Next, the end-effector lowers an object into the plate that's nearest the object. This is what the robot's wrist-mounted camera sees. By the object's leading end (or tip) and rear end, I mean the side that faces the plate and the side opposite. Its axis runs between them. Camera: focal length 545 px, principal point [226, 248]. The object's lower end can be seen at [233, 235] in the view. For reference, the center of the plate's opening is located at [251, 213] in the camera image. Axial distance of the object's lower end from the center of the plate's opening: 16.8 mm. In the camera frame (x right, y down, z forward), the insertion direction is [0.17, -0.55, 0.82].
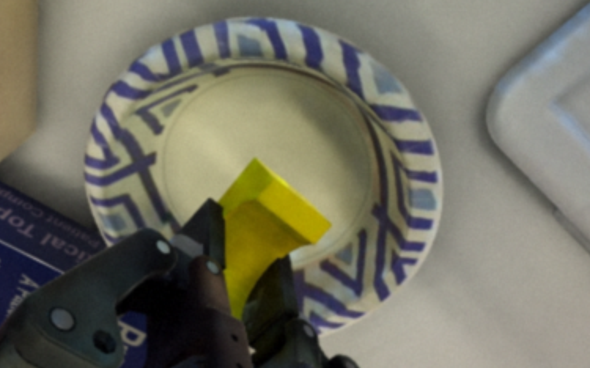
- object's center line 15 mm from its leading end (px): [240, 250]
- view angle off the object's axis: 25 deg
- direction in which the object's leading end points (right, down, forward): [-0.17, -0.39, 0.90]
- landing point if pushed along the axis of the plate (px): [239, 215]
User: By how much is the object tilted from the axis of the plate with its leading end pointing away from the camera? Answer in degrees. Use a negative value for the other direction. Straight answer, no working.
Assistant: 15
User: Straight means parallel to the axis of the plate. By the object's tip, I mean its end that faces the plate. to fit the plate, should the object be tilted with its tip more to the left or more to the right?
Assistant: right
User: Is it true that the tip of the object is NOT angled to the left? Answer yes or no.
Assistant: no
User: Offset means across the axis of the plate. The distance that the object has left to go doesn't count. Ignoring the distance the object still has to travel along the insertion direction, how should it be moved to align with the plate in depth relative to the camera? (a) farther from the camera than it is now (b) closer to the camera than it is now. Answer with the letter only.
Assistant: b
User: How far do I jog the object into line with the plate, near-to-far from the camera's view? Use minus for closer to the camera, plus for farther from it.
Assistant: -2.4 mm
